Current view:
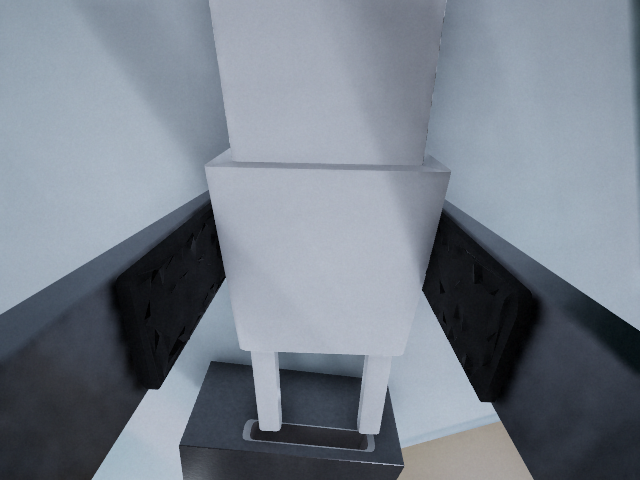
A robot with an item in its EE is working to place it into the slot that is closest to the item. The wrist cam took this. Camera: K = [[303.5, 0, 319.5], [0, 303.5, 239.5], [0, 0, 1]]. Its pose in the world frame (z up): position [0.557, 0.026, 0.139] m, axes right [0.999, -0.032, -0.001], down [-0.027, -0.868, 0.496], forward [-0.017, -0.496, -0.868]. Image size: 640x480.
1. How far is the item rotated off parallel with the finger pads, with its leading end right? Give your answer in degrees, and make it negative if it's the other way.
1.1

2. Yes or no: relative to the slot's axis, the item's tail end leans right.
no

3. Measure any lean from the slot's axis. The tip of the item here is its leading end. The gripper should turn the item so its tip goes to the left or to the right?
So the tip goes to the left.

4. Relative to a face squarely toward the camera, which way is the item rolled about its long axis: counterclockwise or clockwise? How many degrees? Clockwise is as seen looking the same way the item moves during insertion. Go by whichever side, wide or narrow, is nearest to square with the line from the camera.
clockwise, 0.8°

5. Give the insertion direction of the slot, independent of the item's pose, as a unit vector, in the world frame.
[-0.19, -0.98, 0.00]

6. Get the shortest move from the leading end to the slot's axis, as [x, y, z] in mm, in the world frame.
[-2.5, 0.5, -0.3]

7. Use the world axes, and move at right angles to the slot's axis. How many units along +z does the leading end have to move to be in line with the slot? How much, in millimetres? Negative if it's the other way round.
-0.3

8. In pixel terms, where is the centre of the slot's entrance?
x=310, y=435

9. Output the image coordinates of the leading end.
x=319, y=425

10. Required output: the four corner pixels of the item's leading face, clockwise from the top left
x=261, y=416, x=377, y=419, x=380, y=434, x=258, y=431

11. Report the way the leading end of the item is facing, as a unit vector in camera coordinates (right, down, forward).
[-0.01, 0.88, 0.47]

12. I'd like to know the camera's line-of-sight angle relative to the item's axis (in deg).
30.6°

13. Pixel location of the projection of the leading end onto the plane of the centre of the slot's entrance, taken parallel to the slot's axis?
x=316, y=436

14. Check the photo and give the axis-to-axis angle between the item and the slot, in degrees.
9.0°
